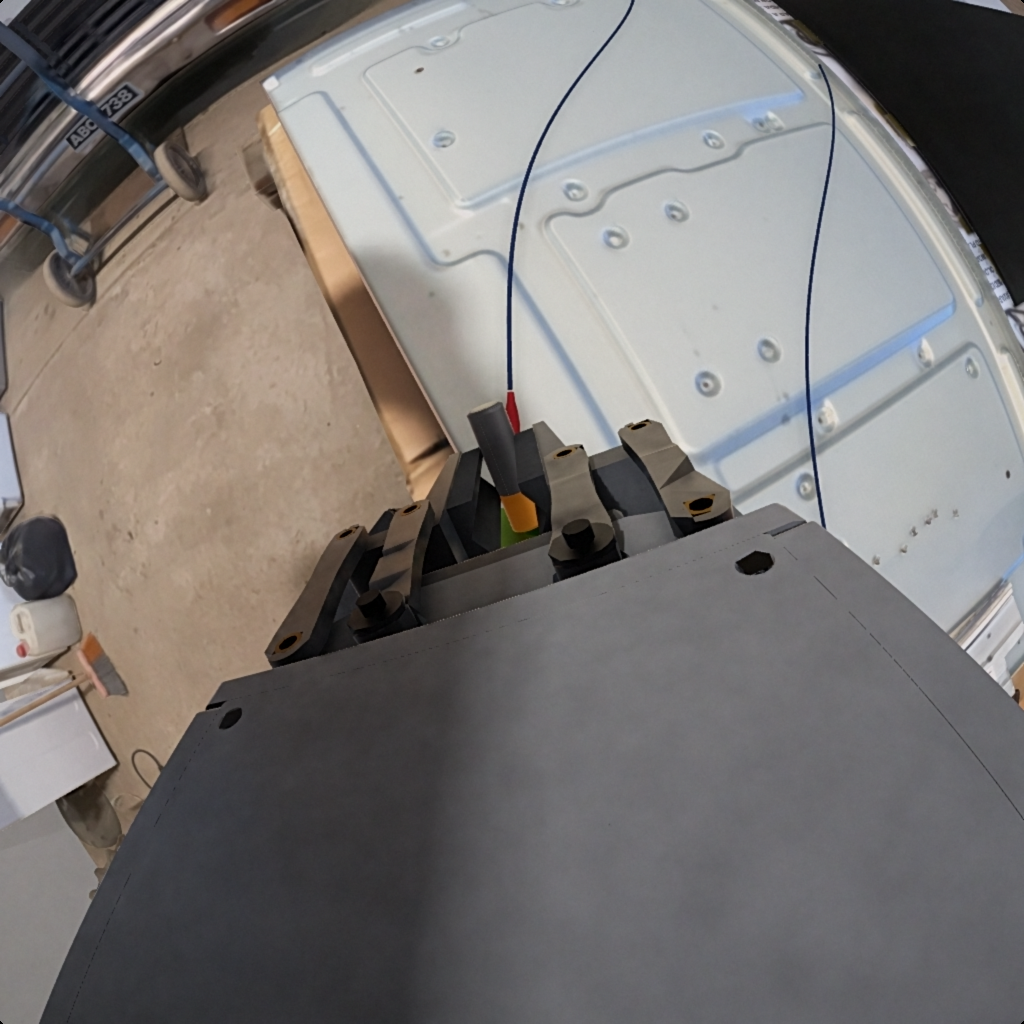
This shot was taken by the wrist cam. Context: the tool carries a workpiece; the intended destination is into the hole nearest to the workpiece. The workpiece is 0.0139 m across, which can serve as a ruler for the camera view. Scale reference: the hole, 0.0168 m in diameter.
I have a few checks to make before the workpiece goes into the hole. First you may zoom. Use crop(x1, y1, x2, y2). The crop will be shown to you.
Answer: crop(450, 380, 620, 550)
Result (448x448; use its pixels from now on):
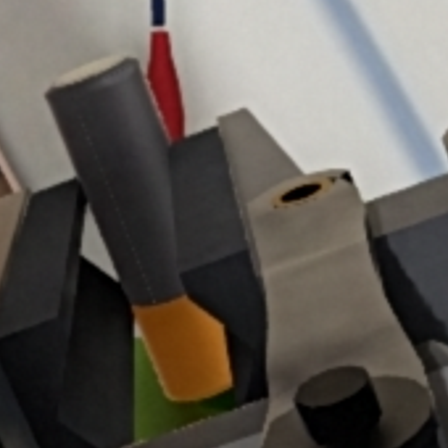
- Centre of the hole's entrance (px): (241, 375)
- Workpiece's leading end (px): (213, 386)
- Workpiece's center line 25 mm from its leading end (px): (154, 235)
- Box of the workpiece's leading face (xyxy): [174, 365, 253, 409]
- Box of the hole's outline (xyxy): [187, 342, 296, 410]
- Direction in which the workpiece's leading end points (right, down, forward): [0.35, 0.87, 0.36]
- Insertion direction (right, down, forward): [0.29, 0.81, 0.50]
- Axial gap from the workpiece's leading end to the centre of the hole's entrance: 1.1 mm
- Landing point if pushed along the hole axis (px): (215, 392)
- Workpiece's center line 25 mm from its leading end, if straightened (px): (164, 242)
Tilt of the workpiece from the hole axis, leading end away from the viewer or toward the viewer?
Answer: Toward
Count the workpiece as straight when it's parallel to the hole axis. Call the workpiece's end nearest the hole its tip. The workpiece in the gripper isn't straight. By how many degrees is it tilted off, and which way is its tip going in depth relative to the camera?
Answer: 9°, tip toward the camera
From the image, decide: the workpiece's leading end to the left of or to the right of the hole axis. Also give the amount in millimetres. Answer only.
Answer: 4.5 mm left
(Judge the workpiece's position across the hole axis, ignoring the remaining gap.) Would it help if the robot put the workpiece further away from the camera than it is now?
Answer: Yes
